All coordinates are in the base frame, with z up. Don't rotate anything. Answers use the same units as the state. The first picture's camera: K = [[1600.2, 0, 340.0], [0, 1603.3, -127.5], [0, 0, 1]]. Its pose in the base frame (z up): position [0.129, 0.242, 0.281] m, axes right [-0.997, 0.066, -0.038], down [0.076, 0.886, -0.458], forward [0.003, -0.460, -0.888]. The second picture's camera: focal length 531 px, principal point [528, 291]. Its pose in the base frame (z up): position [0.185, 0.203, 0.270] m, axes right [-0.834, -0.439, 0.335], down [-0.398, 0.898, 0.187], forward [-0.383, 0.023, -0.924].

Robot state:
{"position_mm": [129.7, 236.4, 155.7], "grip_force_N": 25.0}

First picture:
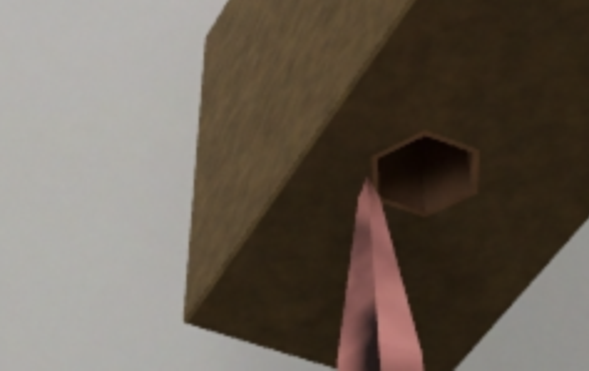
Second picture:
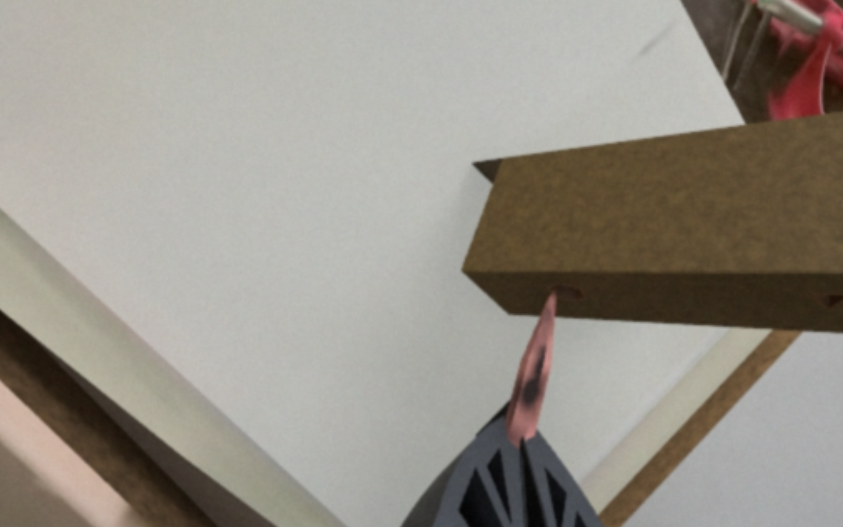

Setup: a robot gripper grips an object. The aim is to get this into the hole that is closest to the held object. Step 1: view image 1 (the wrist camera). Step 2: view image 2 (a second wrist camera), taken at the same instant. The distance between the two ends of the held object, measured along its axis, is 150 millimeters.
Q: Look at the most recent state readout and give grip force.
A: 25.0 N

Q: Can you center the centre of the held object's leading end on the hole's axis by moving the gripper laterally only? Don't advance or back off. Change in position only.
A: [-4.9, 1.1, -2.0]
